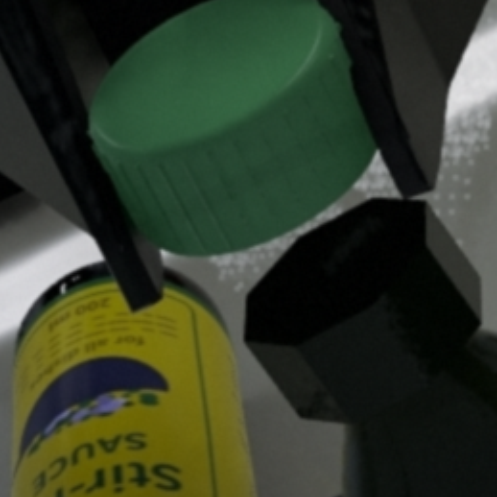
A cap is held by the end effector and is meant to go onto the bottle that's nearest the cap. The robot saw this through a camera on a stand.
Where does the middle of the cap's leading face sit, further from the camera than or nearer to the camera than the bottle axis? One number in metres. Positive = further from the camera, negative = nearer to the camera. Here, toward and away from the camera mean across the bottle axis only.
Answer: 0.001
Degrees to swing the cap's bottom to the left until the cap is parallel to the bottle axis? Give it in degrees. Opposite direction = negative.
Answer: -6
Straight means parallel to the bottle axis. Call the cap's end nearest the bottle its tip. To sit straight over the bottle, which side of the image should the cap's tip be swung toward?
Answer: Right
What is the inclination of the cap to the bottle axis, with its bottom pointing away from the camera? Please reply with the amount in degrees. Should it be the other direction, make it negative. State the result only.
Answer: 6
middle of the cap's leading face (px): [262, 169]
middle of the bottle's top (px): [332, 270]
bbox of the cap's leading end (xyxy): [137, 82, 387, 259]
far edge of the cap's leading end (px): [224, 113]
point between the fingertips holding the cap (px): [248, 171]
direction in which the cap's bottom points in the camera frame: [0.38, 0.76, 0.52]
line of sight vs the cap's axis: 60°
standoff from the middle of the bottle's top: 0.018 m
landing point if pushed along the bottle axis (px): [331, 267]
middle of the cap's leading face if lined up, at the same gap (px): [263, 171]
